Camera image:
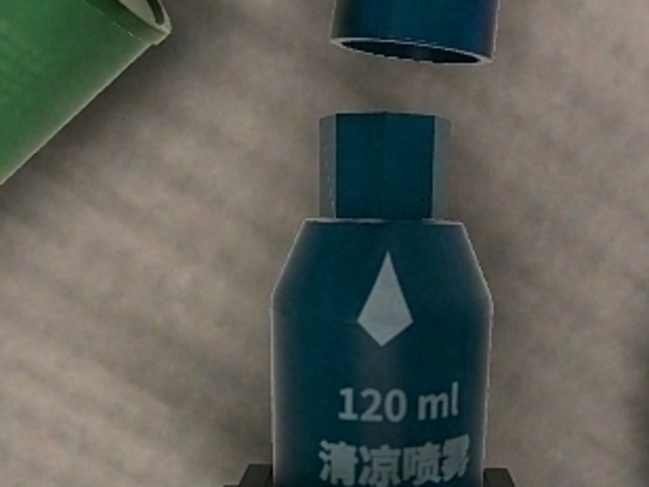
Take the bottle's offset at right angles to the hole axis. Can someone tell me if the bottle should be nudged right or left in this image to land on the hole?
It should be nudged right.
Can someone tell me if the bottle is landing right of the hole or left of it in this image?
It's landing left of it.
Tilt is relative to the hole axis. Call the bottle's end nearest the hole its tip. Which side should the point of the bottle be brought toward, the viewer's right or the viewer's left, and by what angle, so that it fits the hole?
The viewer's right, 6°
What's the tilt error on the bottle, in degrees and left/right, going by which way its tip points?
6° left
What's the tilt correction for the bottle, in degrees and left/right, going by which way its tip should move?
6° right
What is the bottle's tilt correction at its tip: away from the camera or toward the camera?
The tip needs 5° toward the camera.
